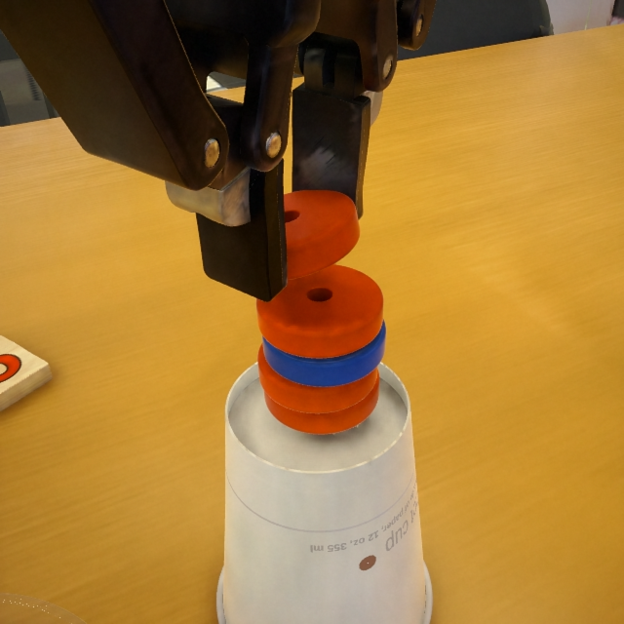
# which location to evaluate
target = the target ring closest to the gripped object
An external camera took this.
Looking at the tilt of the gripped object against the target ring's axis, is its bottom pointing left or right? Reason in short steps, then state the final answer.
Bottom at (295, 248)
10 mm back along its center line: (286, 216)
If it were straight, that would be at (293, 216)
The difference has a component of 7.5 px left
At about 3.71 px/mm, that's 7.5 / 3.71 = 2.0 mm
Its rear end leans asin(2.0 / 10) = 12° that way, so its bottom points right
Answer: right
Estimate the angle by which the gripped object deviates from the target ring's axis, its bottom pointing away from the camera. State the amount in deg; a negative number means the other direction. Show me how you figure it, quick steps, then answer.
If it were straight, the gripped object would be seen about 61° from end-on
It's seen about 65° from end-on
Its rear end leans 65 - 61 = 4° away from the camera, so its bottom points toward the camera
Answer: -4
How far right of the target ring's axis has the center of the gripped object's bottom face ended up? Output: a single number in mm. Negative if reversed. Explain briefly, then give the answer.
Bottom at (295, 248), target ring at (319, 293)
Gap along the axis ≈ 15.4 mm
Pushed straight on, it lands at (297, 294)
Its miss has a component of 21.8 px left
Scale that way ≈ 3.42 px/mm
Offset = 21.8 / 3.42 = 6.4 mm
Answer: -6.4
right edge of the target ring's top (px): (382, 291)
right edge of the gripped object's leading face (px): (361, 233)
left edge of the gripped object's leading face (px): (230, 263)
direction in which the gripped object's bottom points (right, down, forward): [0.23, 0.82, 0.52]
